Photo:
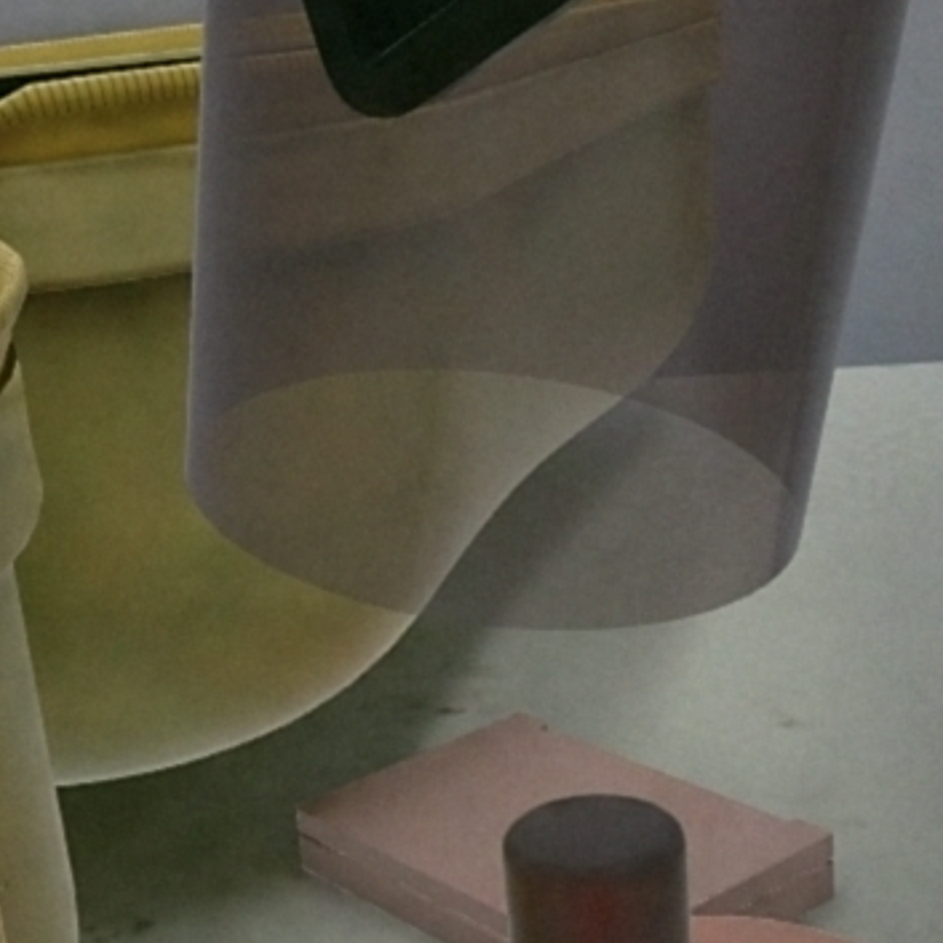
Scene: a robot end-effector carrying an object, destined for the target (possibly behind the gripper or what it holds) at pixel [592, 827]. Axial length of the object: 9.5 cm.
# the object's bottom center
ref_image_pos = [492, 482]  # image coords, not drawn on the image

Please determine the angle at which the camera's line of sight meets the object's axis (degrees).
66°
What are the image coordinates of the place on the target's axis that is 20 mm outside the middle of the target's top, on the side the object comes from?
[578, 612]
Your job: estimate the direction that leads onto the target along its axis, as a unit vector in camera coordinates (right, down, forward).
[0.10, 0.93, 0.35]
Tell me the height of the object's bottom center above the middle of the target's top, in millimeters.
32 mm
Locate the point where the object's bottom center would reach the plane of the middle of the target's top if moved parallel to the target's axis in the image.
[520, 829]
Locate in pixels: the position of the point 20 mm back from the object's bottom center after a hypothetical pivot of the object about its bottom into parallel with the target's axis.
[472, 237]
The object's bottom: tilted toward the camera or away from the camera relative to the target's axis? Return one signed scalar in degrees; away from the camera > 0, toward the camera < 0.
+7
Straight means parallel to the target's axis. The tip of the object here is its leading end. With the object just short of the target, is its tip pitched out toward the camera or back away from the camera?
Back away from the camera
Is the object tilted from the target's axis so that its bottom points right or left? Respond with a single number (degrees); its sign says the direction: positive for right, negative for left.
-11
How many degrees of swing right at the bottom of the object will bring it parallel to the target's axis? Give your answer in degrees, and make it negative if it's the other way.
+11
